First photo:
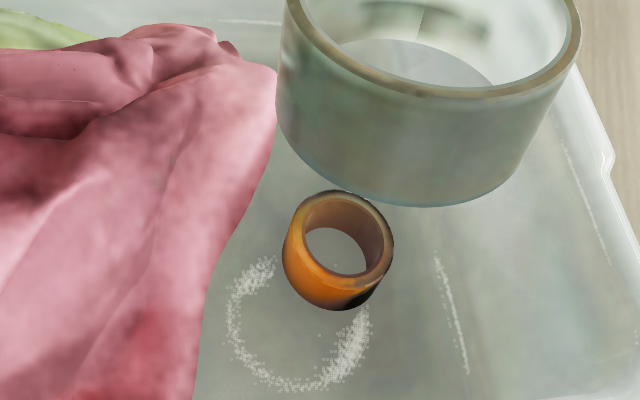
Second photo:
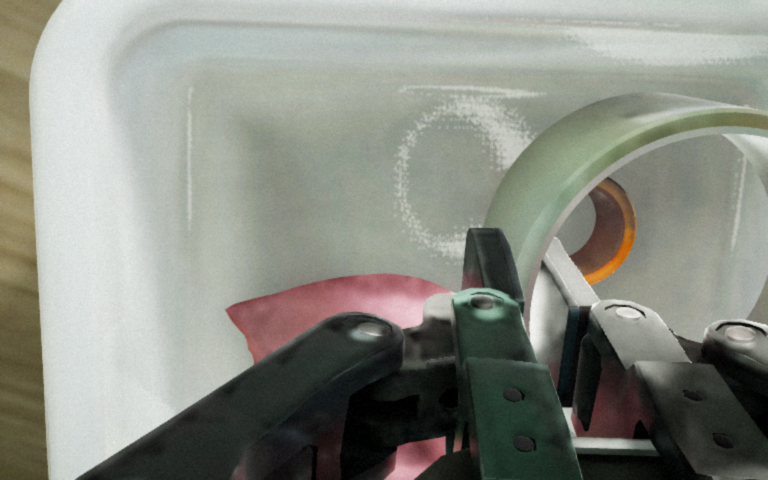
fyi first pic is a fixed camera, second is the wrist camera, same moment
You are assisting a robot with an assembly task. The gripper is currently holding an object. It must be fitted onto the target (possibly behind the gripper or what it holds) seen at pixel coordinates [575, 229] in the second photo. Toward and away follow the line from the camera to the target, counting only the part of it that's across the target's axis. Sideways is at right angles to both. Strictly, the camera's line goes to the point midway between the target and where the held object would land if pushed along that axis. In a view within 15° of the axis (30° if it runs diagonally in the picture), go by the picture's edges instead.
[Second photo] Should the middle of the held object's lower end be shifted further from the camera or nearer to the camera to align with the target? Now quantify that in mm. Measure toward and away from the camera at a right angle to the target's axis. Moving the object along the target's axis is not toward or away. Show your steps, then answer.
The second photo: leading end at [634, 255], target at [575, 229]
The first photo: leading end at [402, 110], target at [344, 236]
Let g be the gap along the axis, d the offset away from the second photo's camera, and s the offset downward in the second photo
s ≈ -0.5 mm
In the second photo it looks 16.9 mm out along the axis: 0.4 g + 0.92 d = 16.9
In the first photo it looks 47.5 mm out along the axis: 0.53 g - 0.83 d - 0.14 s = 47.5
Solving: g = 70.4 mm, d = -12.2 mm
Final answer: Further, 12.2 mm

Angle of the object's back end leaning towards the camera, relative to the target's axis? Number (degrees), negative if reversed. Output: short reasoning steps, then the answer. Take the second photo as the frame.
If it were straight, the object would be seen about 28° from end-on
It's seen about 25° from end-on
Its back end leans 28 - 25 = 3° nearer to the camera, so its leading end points further from the camera
Final answer: 3

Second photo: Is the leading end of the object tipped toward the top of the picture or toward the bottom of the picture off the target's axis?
Up
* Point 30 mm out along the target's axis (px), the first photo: [362, 199]
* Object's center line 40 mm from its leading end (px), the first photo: [430, 13]
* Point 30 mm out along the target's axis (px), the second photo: [609, 245]
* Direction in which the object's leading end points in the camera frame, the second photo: [-0.01, -0.26, 0.96]
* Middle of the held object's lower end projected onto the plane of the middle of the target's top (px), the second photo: [547, 214]
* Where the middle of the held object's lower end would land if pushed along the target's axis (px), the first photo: [351, 213]
